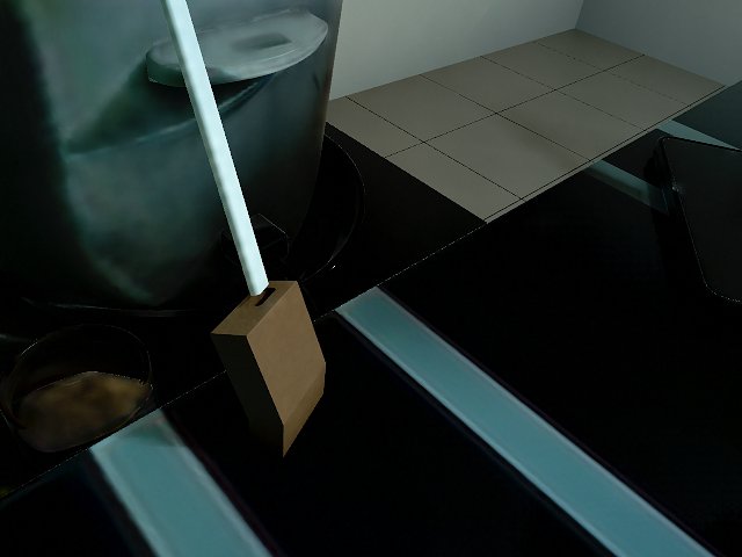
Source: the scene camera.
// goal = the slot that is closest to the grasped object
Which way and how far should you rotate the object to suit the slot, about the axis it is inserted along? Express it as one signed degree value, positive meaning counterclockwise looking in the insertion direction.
-13°
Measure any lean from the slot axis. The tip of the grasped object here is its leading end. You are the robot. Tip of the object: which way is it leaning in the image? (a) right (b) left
b
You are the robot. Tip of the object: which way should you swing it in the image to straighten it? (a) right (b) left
a
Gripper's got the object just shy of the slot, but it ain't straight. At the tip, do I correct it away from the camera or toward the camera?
Away
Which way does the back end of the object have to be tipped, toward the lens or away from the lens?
Toward the lens
